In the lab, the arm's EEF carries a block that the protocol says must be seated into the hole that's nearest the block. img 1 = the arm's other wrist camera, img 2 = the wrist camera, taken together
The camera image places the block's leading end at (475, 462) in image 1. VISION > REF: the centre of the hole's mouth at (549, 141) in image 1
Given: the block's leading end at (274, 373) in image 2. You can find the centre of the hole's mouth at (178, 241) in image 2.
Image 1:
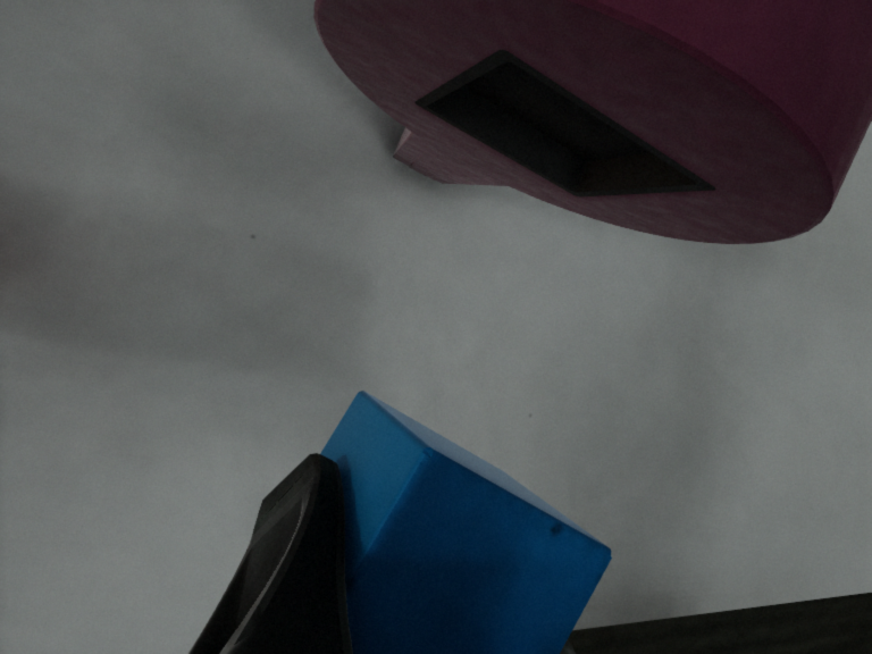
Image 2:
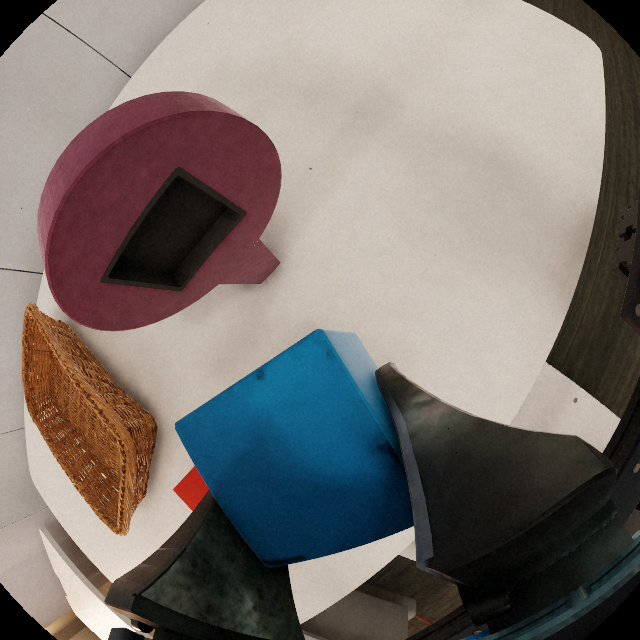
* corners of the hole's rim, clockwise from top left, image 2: (177, 174), (241, 215), (181, 287), (107, 277)
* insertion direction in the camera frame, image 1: [0.40, -0.91, -0.04]
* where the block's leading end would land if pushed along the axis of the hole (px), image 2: (156, 219)
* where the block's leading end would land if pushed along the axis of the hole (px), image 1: (616, 145)
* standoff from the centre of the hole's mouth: 78.4 mm

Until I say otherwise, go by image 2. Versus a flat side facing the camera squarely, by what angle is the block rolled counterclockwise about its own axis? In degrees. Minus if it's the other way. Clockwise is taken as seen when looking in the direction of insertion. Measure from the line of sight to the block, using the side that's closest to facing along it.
25

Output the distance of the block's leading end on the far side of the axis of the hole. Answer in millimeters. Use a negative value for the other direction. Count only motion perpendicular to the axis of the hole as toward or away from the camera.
-20.9

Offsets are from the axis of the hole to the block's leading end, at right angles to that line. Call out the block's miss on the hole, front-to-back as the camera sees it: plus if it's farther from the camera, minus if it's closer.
-20.9 mm
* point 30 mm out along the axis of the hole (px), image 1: (500, 251)
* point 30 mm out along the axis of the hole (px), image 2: (210, 285)

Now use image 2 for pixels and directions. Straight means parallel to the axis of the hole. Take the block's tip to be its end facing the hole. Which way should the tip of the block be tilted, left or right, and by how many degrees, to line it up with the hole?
Left, 11 degrees

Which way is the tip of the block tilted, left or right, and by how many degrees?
Right, 11 degrees
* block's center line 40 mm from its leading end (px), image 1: (383, 619)

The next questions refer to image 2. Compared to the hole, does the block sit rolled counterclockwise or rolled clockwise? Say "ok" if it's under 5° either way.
ok

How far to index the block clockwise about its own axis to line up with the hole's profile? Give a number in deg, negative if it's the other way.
-1

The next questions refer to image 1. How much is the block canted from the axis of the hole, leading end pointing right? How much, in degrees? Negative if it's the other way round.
7
